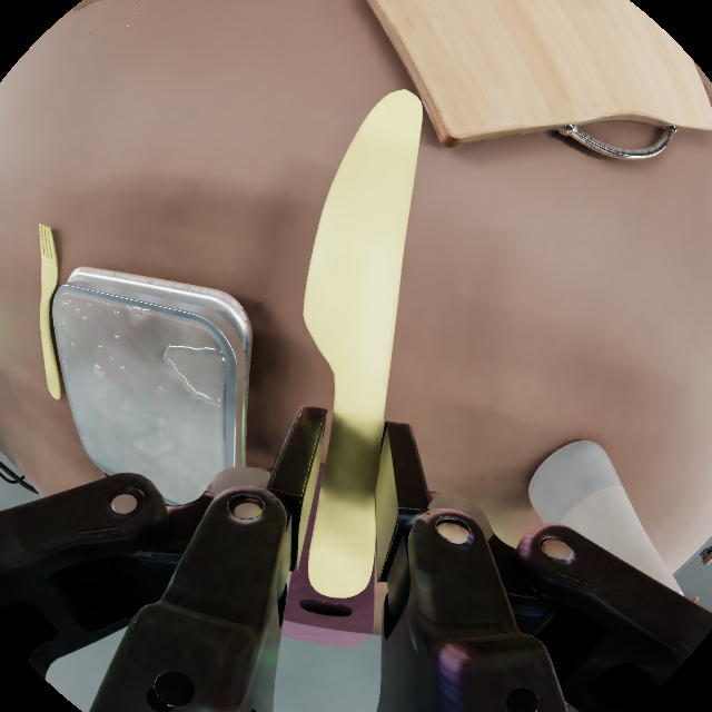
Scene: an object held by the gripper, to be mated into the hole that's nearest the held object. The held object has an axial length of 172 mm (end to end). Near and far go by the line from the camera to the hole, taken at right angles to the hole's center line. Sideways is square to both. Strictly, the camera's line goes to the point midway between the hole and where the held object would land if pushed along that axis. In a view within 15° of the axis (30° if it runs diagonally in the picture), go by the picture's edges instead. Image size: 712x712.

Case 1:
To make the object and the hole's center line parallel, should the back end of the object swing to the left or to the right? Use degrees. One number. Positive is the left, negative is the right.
-15
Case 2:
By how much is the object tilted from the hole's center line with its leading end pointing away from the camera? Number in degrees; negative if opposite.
-4
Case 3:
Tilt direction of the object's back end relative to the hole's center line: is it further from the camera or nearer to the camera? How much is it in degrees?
4° further
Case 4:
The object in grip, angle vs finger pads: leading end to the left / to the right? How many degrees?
1° right
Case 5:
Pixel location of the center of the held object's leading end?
x=336, y=595
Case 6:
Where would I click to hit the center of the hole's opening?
x=326, y=608
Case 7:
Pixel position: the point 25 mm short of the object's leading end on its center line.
x=341, y=559
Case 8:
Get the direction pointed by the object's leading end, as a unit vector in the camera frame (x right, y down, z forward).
[-0.11, 0.97, 0.21]
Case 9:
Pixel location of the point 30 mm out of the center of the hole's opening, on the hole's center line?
x=344, y=585
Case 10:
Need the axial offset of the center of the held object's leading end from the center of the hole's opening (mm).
19
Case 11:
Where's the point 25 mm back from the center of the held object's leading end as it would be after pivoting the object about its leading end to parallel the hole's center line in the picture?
x=355, y=571
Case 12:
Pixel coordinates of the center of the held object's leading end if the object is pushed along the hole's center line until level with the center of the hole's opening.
x=325, y=608
